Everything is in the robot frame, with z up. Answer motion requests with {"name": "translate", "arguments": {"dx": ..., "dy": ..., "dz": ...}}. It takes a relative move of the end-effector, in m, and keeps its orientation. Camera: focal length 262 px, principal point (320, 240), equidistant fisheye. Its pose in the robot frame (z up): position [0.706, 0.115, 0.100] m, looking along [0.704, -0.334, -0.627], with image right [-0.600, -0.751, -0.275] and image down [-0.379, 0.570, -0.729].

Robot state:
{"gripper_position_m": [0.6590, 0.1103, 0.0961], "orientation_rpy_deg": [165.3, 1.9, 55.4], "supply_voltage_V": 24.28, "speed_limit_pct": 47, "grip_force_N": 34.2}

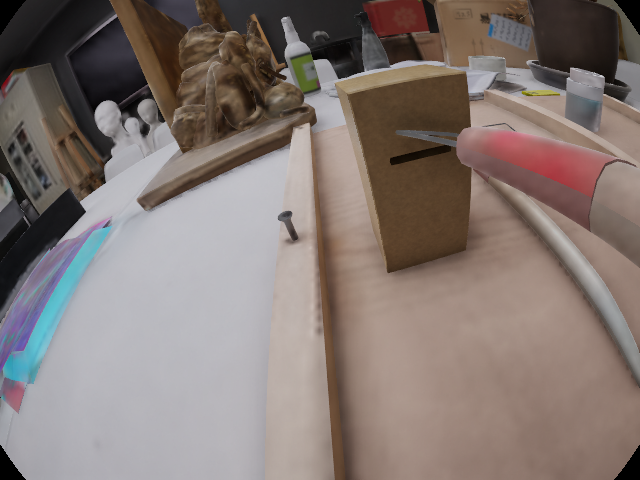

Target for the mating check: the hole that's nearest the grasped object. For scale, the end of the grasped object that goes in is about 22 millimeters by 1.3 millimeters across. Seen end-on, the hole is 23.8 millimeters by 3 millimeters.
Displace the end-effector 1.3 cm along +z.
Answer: {"name": "translate", "arguments": {"dx": 0.0000, "dy": 0.0000, "dz": 0.0130}}

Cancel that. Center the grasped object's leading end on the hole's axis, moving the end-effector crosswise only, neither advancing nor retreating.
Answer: {"name": "translate", "arguments": {"dx": 0.0006, "dy": 0.0009, "dz": -0.0087}}

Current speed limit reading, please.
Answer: 47%
